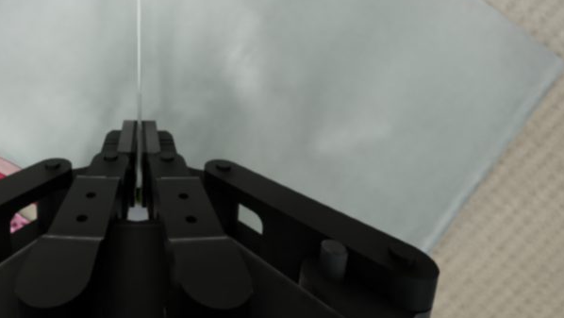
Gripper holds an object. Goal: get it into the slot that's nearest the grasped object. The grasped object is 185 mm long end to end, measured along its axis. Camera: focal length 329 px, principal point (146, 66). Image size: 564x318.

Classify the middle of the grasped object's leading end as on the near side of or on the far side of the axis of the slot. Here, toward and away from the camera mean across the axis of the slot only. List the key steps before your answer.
Leading end at (138, 186), slot at (138, 193)
Gap along the axis ≈ 5.0 mm
Pushed straight in, it lands at (135, 195)
Its miss has a component of 2.7 px to the near side
Scale that way ≈ 1.03 px/mm
Offset = 2.7 / 1.03 = 2.6 mm
=> Near side
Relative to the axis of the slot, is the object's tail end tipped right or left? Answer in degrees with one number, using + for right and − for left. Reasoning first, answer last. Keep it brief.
Leading end at (138, 186)
50 mm back along its center line: (138, 85)
If it were straight, that would be at (166, 88)
The difference has a component of 26.8 px left
At about 2.16 px/mm, that's 26.8 / 2.16 = 12.4 mm
Its tail end leans asin(12.4 / 50) = 14° that way, so its leading end points right
=> -14
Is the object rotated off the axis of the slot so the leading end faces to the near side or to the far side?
Far side
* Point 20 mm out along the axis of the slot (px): (148, 156)
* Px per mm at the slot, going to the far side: 1.0
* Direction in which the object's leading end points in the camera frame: [0.00, 0.99, 0.16]
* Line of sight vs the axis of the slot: 62°
